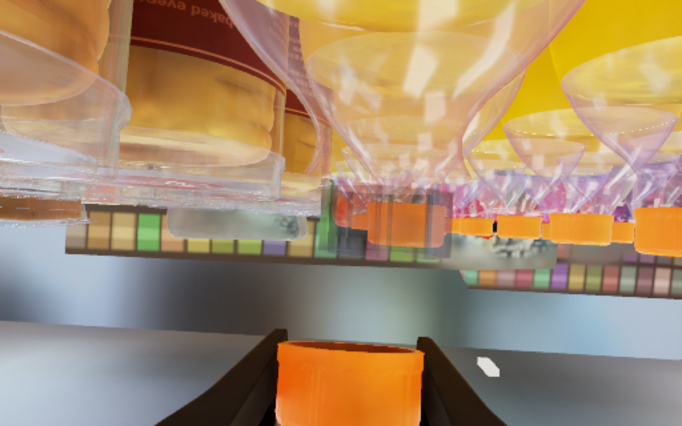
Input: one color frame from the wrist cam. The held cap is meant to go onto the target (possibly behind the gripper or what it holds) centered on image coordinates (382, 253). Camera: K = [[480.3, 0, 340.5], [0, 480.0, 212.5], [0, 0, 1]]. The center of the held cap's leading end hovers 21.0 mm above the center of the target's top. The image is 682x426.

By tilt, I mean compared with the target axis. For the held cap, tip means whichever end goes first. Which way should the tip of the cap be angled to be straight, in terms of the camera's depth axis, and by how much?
Toward the camera, 11°
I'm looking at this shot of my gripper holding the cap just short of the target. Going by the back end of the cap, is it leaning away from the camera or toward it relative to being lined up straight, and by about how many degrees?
Toward the camera, 11°
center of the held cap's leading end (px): (351, 346)
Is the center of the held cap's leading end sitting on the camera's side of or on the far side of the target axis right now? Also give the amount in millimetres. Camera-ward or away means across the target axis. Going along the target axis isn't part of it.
Unclear from this view: probably between 6.0 mm to the far side and 22.0 mm to the far side. A closer look or another angle would help.
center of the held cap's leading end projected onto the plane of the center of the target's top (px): (355, 250)
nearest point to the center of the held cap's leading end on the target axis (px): (377, 359)
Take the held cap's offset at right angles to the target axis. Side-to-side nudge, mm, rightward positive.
5.7 mm
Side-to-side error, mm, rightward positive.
-5.7 mm
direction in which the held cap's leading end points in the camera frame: [0.06, -0.98, 0.21]
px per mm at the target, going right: 5.0
